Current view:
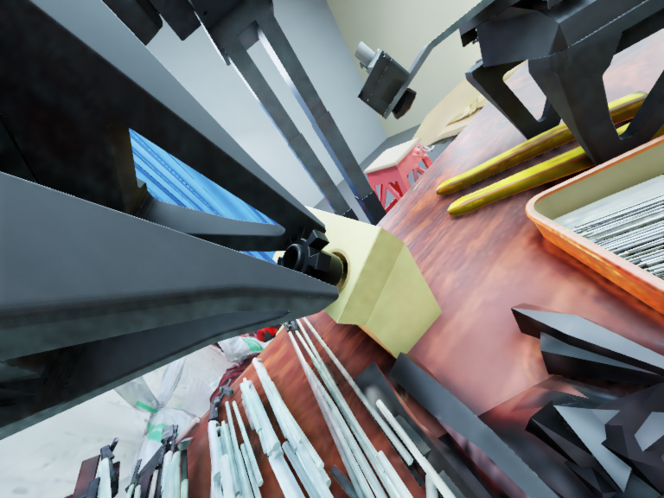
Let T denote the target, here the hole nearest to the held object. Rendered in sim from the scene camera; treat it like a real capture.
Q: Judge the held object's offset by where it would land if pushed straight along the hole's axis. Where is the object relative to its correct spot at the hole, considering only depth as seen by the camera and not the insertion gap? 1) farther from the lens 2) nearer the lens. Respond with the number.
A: 2
